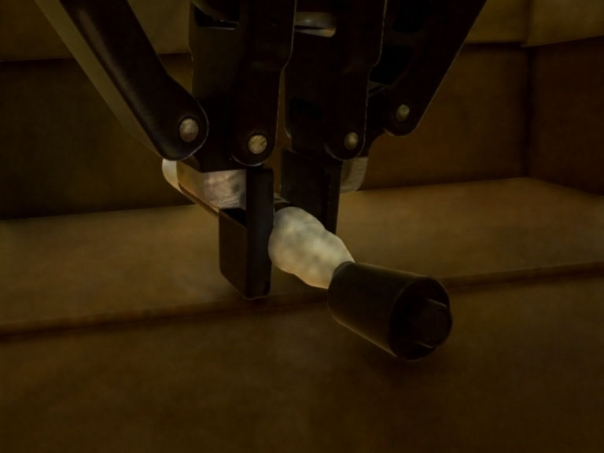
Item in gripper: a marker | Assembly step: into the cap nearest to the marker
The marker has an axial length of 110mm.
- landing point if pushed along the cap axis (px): (354, 279)
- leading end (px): (345, 276)
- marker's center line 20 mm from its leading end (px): (302, 246)
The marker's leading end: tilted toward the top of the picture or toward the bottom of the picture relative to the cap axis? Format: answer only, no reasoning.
down
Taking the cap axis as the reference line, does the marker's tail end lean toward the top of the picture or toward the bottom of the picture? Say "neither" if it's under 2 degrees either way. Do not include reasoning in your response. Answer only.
up
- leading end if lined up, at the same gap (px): (343, 289)
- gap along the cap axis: 3.6 mm
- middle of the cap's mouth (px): (352, 293)
